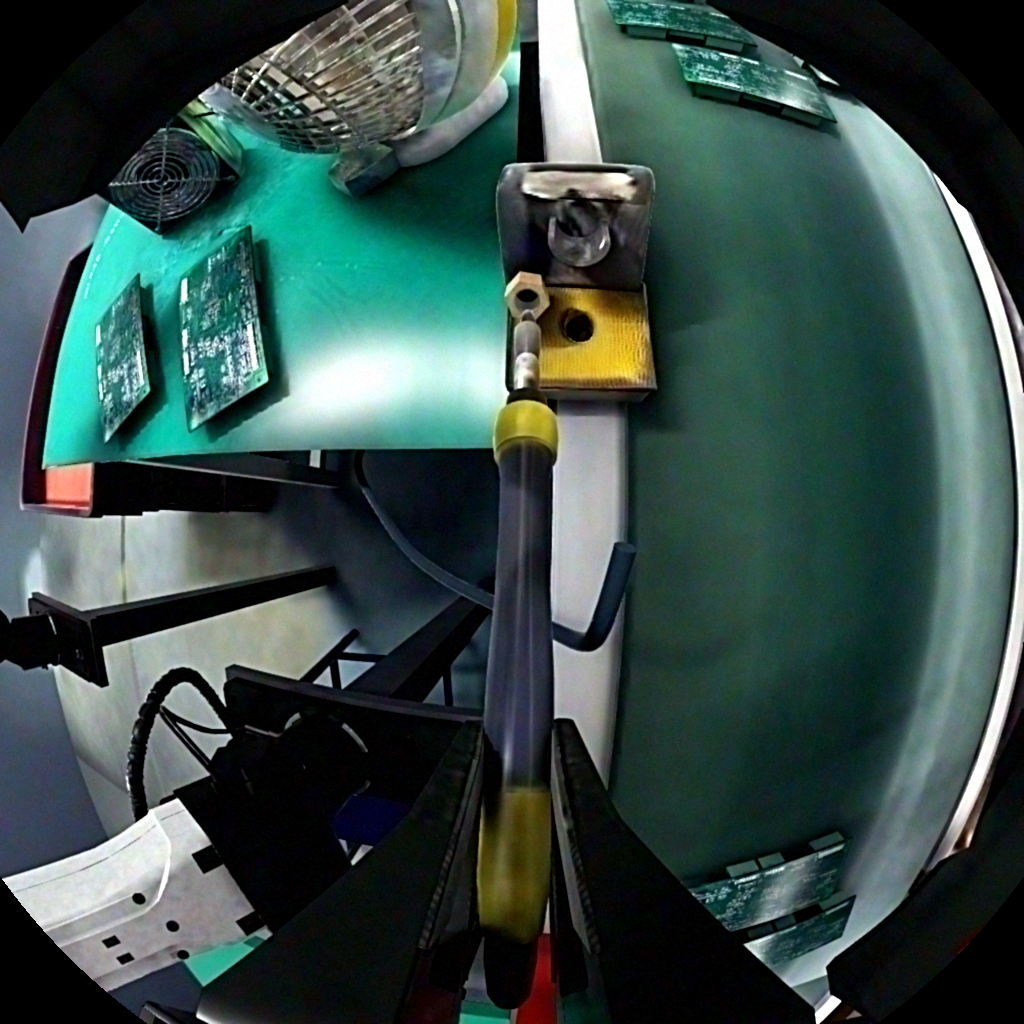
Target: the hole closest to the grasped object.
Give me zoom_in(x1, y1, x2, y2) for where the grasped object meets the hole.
zoom_in(460, 250, 570, 360)
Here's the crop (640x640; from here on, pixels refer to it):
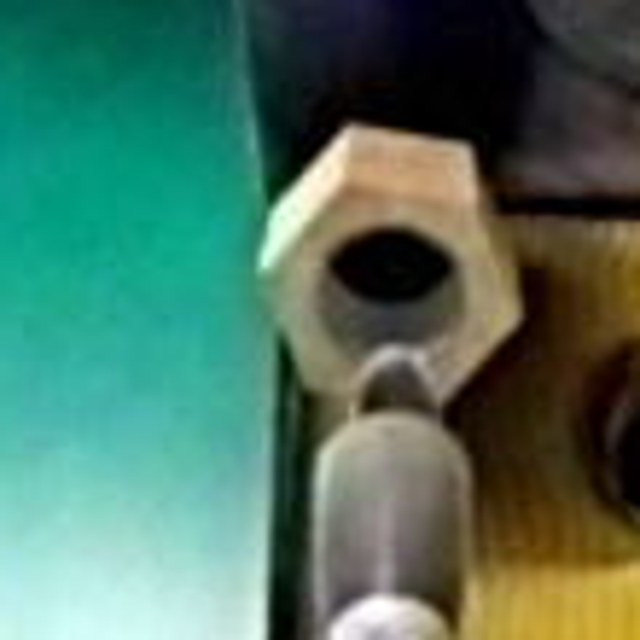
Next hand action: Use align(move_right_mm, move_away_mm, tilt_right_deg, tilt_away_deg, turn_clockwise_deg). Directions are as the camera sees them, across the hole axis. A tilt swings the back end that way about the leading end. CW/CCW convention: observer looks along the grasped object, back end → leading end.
align(-0.4, 2.6, 0, -14, 0)
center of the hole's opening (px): (391, 297)
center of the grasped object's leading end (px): (395, 356)
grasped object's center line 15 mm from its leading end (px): (393, 462)
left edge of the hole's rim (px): (315, 296)
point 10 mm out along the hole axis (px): (390, 329)
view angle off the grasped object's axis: 31 degrees
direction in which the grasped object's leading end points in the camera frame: [0.03, -0.84, 0.54]
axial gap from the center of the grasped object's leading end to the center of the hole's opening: 27 mm
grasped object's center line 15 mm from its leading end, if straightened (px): (394, 416)
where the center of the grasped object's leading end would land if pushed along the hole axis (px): (396, 269)
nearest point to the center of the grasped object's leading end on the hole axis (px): (389, 388)
